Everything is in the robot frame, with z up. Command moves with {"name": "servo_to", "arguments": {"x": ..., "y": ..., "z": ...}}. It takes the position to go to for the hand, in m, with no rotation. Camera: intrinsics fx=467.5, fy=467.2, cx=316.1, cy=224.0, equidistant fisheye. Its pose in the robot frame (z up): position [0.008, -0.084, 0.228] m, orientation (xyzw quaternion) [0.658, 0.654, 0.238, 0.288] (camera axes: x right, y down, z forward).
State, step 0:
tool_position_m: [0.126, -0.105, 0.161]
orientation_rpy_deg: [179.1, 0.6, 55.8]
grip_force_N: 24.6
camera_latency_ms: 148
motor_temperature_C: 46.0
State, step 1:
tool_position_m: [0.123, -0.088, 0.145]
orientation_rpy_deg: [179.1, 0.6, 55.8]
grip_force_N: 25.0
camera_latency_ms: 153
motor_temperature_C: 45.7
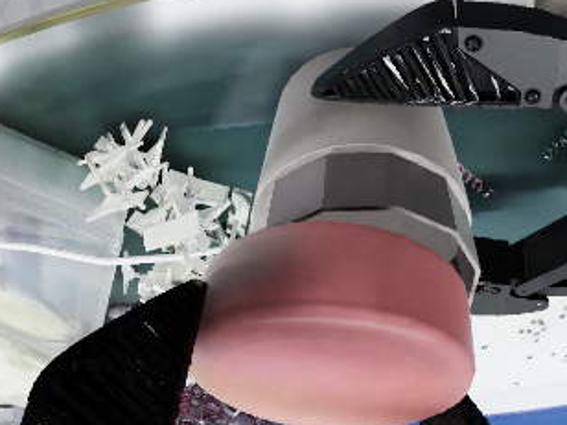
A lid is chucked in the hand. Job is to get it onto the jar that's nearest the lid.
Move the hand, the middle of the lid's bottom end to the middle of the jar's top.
{"name": "servo_to", "arguments": {"x": 0.122, "y": -0.080, "z": 0.140}}
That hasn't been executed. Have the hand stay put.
{"name": "servo_to", "arguments": {"x": 0.123, "y": -0.088, "z": 0.145}}
